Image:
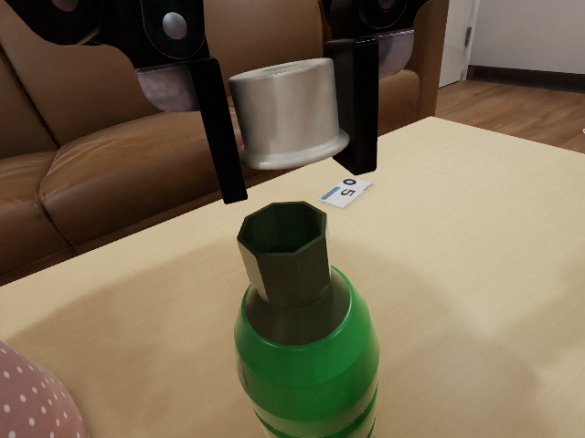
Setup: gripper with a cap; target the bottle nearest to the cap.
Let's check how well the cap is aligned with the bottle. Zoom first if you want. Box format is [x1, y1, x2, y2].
[150, 20, 470, 340]
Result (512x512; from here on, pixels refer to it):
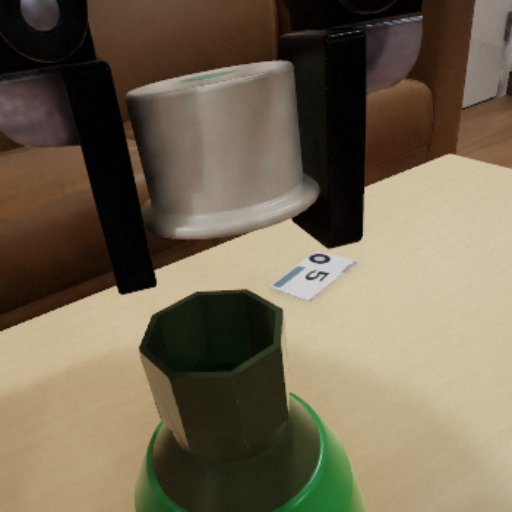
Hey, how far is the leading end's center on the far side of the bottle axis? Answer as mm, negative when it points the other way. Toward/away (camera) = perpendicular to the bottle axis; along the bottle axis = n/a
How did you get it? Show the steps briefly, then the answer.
Leading end at (229, 204), bottle at (212, 328)
Gap along the axis ≈ 18.0 mm
Pushed straight on, it lands at (240, 280)
Its miss has a component of 42.4 px away from the camera
Scale that way ≈ 2.68 px/mm
Offset = 42.4 / 2.68 = 15.8 mm
Answer: 15.8
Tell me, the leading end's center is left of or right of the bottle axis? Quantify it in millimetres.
7.5 mm right
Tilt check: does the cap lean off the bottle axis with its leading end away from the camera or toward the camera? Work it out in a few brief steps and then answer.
If it were straight, the cap would be seen about 67° from end-on
It's seen about 73° from end-on
Its tail end leans 73 - 67 = 6° away from the camera, so its leading end points toward the camera
Answer: Toward
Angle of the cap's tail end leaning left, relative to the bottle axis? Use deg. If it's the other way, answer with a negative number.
1
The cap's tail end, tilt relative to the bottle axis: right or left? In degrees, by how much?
1° left
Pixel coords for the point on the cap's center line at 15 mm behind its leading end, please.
(215, 126)
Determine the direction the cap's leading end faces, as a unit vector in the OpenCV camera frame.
[0.17, 0.85, 0.50]
